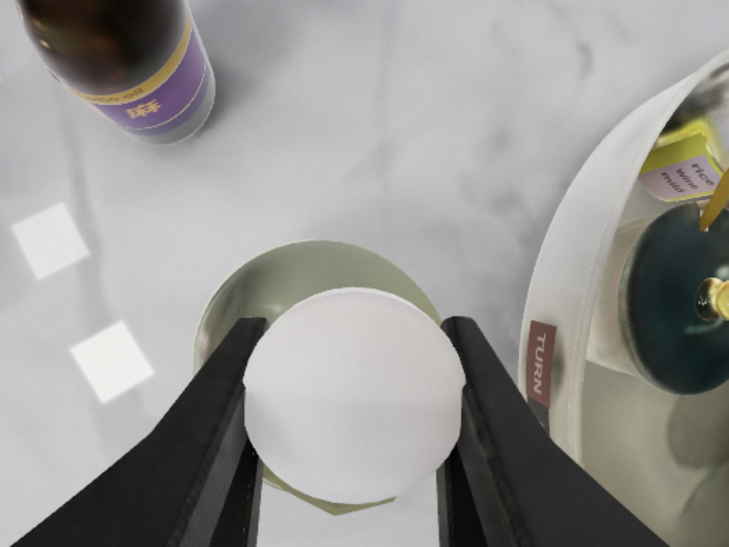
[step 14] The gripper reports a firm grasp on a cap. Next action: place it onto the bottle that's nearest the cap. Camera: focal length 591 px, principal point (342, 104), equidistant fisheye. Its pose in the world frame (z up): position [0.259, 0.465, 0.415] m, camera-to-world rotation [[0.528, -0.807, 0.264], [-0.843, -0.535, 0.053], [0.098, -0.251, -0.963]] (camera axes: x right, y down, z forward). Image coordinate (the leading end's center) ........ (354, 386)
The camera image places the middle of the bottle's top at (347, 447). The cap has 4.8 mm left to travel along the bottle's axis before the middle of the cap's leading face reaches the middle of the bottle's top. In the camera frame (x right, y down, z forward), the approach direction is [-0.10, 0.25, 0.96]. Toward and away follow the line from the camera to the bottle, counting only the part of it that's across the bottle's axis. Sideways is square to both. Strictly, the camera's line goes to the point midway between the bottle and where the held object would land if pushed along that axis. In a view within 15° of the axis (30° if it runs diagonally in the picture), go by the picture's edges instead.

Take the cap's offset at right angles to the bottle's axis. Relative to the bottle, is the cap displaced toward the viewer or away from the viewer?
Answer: Toward the viewer
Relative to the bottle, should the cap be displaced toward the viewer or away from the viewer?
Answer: Away from the viewer
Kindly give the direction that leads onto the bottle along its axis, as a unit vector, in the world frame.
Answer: [0.00, 0.00, -1.00]
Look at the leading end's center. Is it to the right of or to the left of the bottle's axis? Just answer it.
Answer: Right
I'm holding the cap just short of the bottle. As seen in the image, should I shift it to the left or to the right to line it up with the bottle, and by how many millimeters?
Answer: To the left, 4.7 mm
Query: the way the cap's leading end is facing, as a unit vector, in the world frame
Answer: [0.07, -0.08, -0.99]
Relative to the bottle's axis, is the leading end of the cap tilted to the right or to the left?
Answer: Right
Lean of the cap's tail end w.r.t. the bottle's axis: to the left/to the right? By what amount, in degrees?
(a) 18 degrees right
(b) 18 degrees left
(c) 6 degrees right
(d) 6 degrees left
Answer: d
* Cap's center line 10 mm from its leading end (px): (354, 402)
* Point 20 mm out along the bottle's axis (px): (364, 492)
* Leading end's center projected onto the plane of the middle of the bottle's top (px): (350, 379)
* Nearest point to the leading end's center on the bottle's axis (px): (351, 456)
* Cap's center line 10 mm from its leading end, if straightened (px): (362, 401)
